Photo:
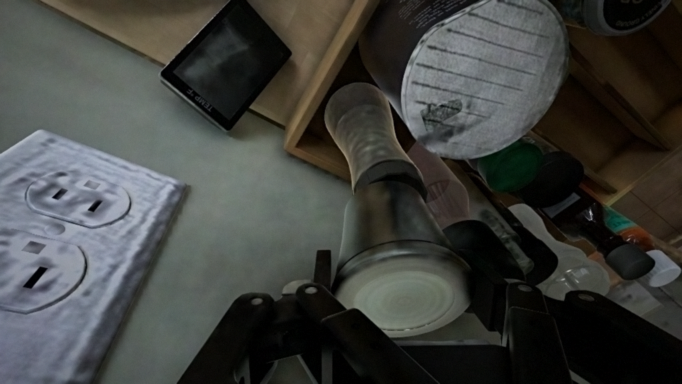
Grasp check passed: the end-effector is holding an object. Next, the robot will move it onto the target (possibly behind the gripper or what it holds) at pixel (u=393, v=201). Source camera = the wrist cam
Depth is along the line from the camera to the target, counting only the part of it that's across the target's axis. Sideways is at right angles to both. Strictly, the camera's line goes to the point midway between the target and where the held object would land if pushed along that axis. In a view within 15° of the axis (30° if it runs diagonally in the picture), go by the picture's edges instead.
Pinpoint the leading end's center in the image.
(384, 213)
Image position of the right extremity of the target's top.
(427, 188)
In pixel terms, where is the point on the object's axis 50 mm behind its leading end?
(398, 282)
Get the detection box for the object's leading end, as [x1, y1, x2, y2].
[344, 180, 424, 241]
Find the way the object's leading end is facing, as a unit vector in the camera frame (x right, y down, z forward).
[-0.03, -0.60, 0.80]
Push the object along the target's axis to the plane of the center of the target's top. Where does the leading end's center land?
(381, 204)
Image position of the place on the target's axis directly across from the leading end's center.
(396, 210)
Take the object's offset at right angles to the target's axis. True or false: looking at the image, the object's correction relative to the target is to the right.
True
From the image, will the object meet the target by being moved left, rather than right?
No
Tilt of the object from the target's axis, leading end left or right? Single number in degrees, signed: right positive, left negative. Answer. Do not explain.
5
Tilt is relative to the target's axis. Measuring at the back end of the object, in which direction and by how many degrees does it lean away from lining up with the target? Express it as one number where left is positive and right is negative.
+5°
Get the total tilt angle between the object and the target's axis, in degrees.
5 deg
